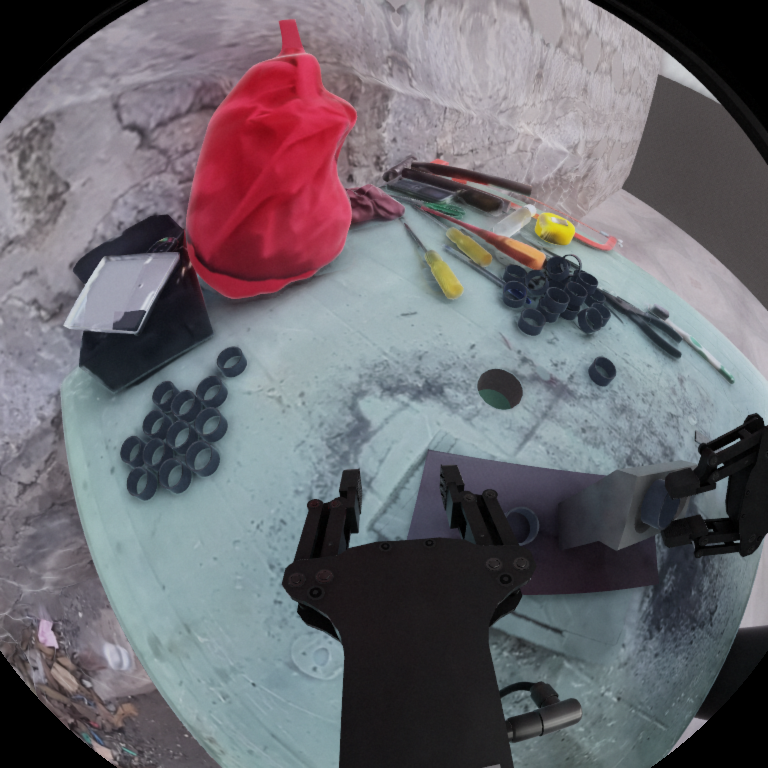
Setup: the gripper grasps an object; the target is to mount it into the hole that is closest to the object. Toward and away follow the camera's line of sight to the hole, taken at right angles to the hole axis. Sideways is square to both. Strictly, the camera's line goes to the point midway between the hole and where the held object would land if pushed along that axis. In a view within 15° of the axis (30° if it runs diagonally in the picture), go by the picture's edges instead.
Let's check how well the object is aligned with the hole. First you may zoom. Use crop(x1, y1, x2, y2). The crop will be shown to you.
crop(600, 450, 710, 560)
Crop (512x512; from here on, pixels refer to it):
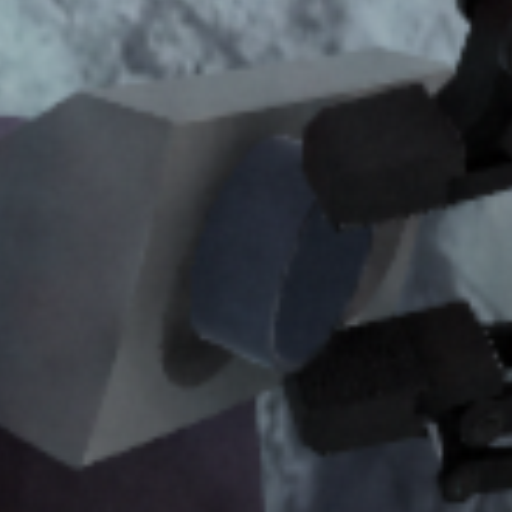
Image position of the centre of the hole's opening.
(228, 278)
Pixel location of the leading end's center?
(247, 238)
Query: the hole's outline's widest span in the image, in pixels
239
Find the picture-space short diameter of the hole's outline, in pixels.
94
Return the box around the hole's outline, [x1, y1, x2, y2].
[161, 165, 288, 388]
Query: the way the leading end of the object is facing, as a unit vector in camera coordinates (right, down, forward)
[-0.19, -0.05, 0.98]
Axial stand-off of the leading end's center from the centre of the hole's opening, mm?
0.3 mm
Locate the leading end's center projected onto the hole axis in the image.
(229, 279)
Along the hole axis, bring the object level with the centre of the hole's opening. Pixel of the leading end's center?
(246, 238)
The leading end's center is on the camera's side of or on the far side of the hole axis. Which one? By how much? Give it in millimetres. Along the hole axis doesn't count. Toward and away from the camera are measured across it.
0.5 mm to the far side
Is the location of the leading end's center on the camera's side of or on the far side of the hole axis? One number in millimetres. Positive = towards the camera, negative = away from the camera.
-0.5
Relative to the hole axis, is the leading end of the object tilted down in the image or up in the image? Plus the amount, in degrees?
0 degrees
